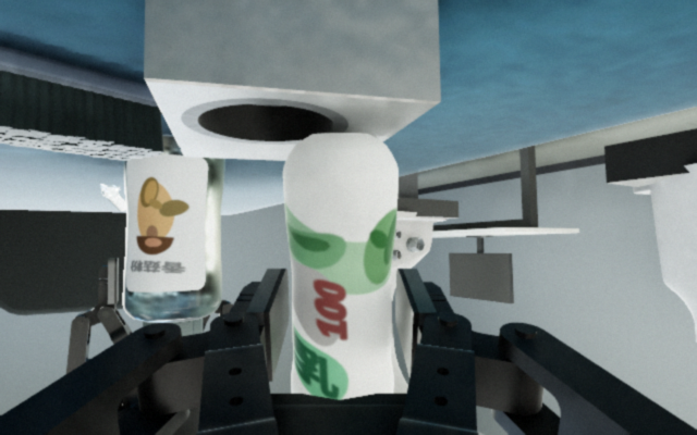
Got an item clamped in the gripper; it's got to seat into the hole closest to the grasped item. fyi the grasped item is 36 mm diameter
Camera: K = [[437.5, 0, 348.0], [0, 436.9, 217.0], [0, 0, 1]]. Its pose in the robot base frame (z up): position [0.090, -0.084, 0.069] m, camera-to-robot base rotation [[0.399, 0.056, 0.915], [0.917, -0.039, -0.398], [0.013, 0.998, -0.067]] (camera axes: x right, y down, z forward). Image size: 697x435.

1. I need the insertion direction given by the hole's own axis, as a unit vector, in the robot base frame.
[0.00, 0.00, -1.00]
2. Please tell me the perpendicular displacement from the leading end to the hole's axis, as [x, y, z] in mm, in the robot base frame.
[-9.4, -20.3, 0.0]
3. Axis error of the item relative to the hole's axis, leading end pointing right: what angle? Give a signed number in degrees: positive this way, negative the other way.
-1
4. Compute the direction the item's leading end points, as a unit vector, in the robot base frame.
[-0.27, 0.13, -0.96]
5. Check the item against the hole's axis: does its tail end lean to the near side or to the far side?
far side
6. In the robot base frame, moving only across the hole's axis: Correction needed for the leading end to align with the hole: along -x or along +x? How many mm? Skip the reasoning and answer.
-x, 9.4 mm
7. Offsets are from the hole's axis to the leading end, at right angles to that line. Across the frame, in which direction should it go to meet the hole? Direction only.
left
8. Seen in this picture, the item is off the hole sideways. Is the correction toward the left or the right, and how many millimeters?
Toward the left, 22.3 mm
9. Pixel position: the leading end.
(340, 134)
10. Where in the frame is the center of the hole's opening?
(267, 125)
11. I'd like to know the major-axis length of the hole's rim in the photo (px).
135 px
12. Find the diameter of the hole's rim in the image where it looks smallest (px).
37 px
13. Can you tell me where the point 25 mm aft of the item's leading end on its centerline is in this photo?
(341, 213)
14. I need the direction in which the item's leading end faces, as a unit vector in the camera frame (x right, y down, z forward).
[0.00, -0.97, -0.23]
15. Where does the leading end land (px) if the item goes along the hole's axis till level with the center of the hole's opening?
(340, 125)
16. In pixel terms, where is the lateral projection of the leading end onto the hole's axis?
(267, 134)
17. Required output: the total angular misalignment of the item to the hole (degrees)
17°
